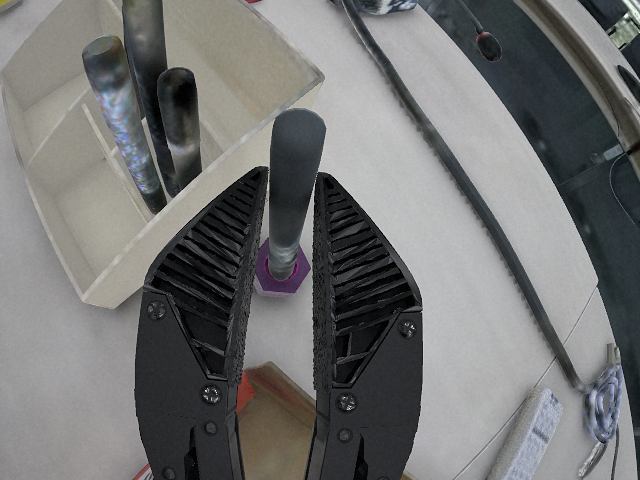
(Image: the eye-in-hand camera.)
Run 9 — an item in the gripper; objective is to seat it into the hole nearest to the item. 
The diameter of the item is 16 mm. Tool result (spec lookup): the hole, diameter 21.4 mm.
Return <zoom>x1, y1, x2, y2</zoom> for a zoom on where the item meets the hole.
<zoom>230, 240, 330, 340</zoom>
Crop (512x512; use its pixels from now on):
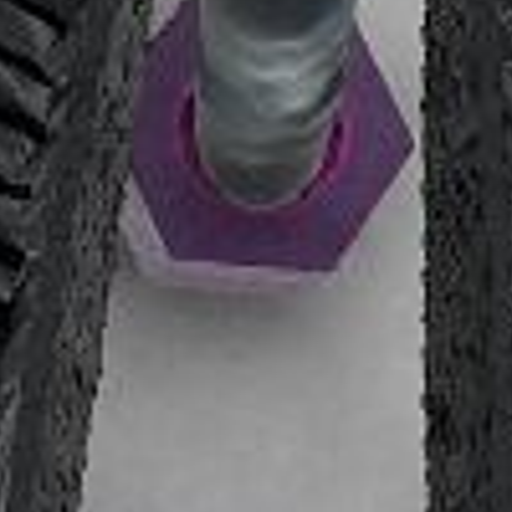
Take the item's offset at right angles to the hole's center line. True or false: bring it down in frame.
False
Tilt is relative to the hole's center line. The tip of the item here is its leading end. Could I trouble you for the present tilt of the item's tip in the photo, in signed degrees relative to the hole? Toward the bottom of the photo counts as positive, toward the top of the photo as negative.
+3°
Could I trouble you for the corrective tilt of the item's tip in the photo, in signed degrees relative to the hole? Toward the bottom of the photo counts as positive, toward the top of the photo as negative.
-3°
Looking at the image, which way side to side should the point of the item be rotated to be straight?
Left
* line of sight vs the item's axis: 15°
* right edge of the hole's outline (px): (343, 133)
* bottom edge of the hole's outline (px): (259, 209)
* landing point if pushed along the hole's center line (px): (258, 158)
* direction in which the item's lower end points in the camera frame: [-0.14, 0.34, 0.93]
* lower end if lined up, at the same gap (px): (263, 125)
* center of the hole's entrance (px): (262, 127)
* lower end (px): (260, 156)
